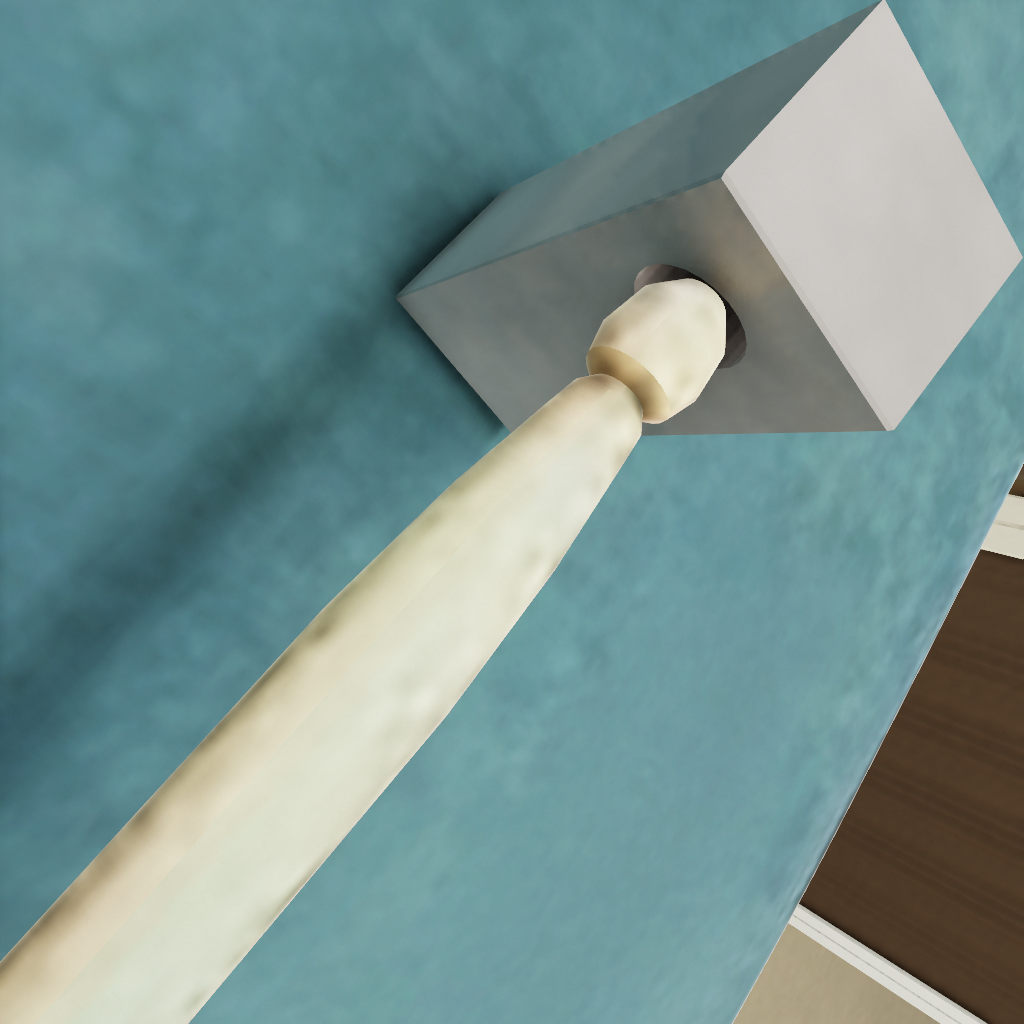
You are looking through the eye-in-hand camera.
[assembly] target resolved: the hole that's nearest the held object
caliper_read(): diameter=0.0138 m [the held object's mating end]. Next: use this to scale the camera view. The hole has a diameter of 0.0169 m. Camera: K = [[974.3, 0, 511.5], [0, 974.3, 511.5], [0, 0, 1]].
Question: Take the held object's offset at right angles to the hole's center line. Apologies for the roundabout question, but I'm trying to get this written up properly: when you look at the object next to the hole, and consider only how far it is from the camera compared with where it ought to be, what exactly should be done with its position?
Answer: Move it farther from the camera
